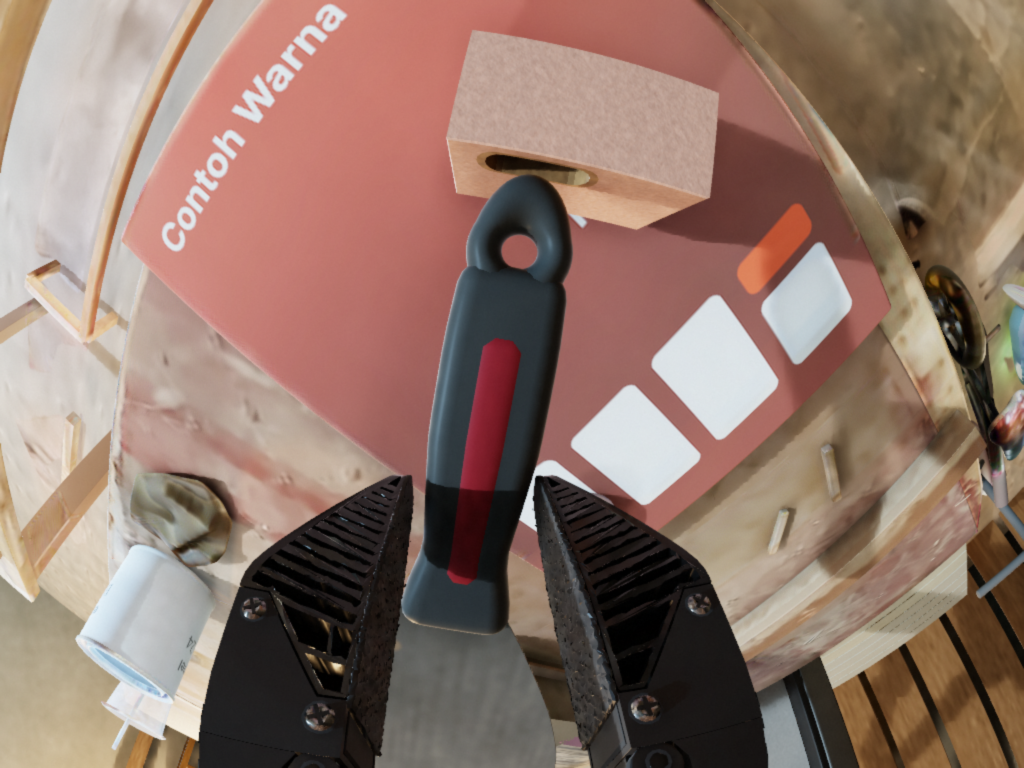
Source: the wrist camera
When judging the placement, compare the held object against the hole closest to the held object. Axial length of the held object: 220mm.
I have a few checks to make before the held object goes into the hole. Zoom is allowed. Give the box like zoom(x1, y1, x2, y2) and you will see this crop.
zoom(320, 30, 820, 530)
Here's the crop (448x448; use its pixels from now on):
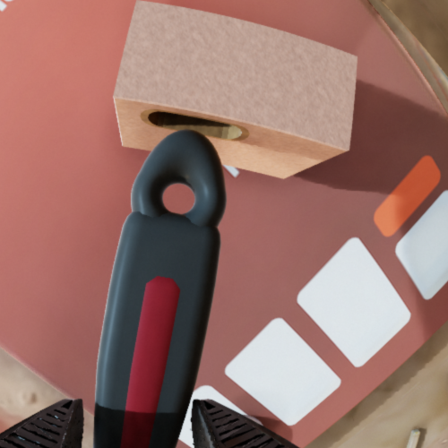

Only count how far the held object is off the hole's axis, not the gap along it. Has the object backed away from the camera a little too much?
No

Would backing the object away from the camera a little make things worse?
No

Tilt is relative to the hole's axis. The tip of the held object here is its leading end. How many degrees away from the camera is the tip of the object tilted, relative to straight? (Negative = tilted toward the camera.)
2.5°

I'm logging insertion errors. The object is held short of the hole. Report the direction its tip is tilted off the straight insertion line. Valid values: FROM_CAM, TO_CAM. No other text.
FROM_CAM

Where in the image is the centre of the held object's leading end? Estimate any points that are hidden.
[191, 130]

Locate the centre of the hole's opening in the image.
[194, 125]

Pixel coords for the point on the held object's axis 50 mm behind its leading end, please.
[160, 300]

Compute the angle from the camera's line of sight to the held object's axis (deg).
70.6°

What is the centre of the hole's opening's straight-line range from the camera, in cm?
12.6 cm

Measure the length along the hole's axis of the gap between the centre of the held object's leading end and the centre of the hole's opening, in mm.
2 mm

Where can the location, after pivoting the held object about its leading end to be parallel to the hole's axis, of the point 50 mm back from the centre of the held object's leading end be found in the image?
[161, 300]

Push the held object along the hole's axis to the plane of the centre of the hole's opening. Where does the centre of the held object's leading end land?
[193, 123]
